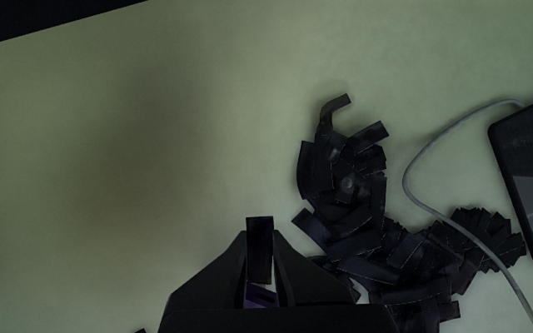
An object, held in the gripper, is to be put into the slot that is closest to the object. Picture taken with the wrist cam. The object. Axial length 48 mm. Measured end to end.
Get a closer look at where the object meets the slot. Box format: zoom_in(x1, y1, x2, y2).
zoom_in(190, 203, 320, 333)
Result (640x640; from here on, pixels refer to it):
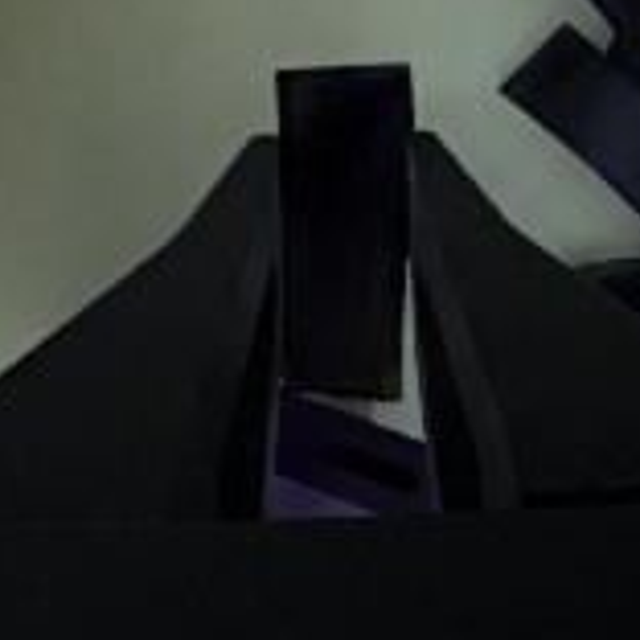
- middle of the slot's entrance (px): (349, 458)
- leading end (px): (341, 397)
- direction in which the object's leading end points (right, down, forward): [-0.04, 0.93, 0.36]
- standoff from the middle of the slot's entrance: 2.9 mm
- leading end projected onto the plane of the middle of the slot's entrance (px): (335, 414)
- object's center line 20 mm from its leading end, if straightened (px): (388, 277)
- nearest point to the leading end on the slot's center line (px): (355, 441)
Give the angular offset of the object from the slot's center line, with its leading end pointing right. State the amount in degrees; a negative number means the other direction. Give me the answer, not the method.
14.7
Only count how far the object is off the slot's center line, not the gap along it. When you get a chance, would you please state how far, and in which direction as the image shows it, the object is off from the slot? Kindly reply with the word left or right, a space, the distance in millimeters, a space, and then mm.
left 3.6 mm
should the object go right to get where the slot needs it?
yes
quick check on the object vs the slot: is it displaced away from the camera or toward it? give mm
away from the camera, 5.7 mm
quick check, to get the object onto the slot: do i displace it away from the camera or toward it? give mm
toward the camera, 5.7 mm
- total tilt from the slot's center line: 14.8°
